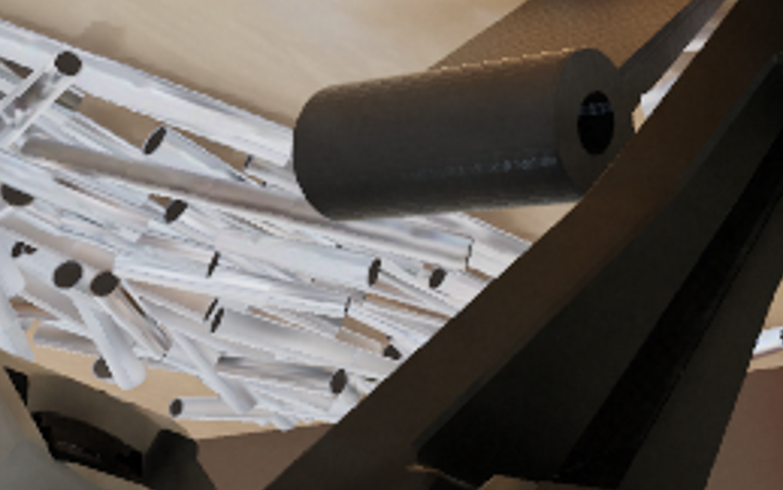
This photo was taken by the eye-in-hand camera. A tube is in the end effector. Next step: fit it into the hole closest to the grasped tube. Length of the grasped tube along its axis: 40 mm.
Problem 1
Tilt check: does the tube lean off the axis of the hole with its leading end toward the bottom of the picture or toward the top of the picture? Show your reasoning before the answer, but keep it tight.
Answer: Leading end at (652, 115)
10 mm back along its center line: (729, 76)
If it were straight, that would be at (732, 106)
The difference has a component of 30.3 px toward the top of the picture
At about 9.11 px/mm, that's 30.3 / 9.11 = 3.3 mm
Its rear end leans asin(3.3 / 10) = 19° that way, so its leading end points toward the bottom of the picture
So: down
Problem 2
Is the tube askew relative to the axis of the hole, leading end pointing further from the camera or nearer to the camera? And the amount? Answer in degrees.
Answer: nearer, 11 deg
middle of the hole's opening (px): (596, 123)
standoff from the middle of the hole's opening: 7.7 mm
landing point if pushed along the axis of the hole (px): (593, 122)
